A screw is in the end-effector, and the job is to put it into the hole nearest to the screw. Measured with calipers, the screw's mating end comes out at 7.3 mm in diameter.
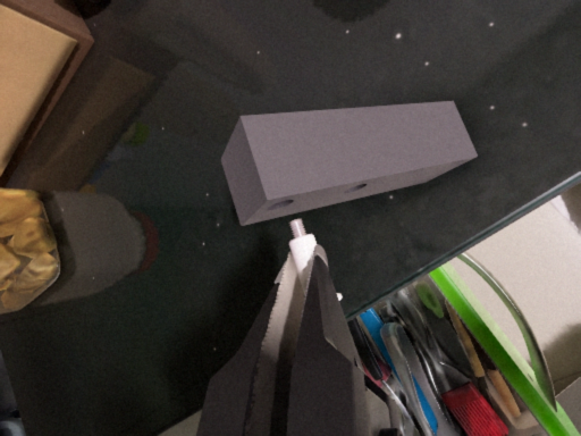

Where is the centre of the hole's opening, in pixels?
(280, 205)
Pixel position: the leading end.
(294, 219)
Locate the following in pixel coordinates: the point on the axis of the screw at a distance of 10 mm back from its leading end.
(306, 255)
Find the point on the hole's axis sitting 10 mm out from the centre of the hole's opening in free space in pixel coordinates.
(290, 236)
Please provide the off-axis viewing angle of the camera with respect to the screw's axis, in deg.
82 deg
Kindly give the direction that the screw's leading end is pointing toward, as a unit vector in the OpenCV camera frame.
[-0.31, -0.94, 0.14]
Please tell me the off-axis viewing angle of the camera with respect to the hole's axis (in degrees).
78 deg
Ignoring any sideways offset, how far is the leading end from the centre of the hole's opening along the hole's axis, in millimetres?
6.8 mm
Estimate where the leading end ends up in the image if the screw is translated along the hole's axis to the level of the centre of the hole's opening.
(287, 196)
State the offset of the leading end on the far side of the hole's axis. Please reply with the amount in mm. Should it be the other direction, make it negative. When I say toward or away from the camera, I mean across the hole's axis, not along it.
-8.0
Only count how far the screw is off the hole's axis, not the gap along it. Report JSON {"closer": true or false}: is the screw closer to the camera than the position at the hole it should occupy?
{"closer": true}
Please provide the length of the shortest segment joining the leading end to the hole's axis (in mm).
8.4 mm
